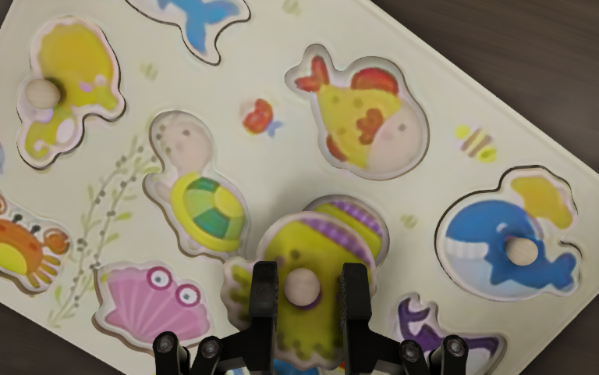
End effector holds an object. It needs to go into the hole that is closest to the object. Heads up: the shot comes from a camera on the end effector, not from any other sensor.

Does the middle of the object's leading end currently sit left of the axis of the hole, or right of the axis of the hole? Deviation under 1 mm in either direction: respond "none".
Left
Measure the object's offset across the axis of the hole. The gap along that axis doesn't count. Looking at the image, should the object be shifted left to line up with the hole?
No
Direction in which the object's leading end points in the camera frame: [0.00, 0.13, 0.99]
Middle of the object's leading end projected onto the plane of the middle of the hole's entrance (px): [302, 249]
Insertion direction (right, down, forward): [0.02, -0.23, 0.97]
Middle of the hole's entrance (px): [330, 255]
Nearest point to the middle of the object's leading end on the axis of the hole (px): [337, 297]
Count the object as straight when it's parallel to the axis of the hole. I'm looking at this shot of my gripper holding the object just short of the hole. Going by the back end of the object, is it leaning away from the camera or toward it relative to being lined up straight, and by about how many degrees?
Toward the camera, 20.5°
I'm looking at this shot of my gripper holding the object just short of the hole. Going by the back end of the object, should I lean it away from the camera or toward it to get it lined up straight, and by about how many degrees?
Away from the camera, 20.5°
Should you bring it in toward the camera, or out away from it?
Out away from it
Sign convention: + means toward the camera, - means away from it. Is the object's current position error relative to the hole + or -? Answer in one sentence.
The error is +.
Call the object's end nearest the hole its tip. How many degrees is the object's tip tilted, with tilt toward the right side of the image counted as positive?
-2.4°
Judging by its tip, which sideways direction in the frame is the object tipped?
Left
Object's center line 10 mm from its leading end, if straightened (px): [300, 304]
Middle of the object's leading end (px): [300, 290]
